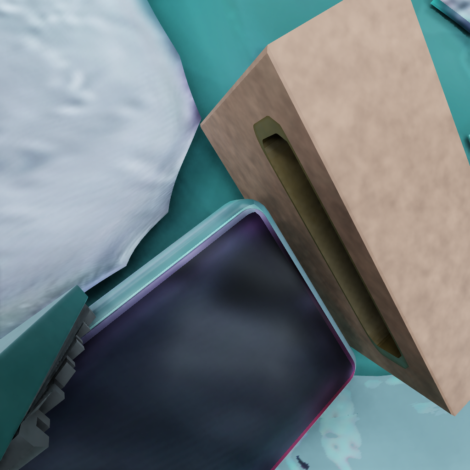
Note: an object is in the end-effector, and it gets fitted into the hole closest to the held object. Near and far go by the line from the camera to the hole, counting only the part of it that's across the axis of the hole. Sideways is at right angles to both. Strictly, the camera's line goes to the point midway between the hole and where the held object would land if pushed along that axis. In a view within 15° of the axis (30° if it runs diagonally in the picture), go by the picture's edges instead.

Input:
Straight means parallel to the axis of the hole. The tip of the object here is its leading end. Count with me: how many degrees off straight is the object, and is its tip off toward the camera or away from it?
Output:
4.5 degrees, away from the camera.
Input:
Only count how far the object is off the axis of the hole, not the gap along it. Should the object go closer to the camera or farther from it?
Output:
Closer
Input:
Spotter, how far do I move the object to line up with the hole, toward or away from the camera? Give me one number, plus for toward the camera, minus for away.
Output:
+16.2 mm
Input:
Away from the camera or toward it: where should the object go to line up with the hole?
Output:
Toward it
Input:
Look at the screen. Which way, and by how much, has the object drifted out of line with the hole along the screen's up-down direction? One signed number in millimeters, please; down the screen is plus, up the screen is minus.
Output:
+1.0 mm
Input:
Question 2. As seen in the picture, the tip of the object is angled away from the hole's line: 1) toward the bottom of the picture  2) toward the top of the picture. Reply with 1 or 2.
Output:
2
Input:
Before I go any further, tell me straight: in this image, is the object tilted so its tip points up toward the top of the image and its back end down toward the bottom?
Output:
Yes
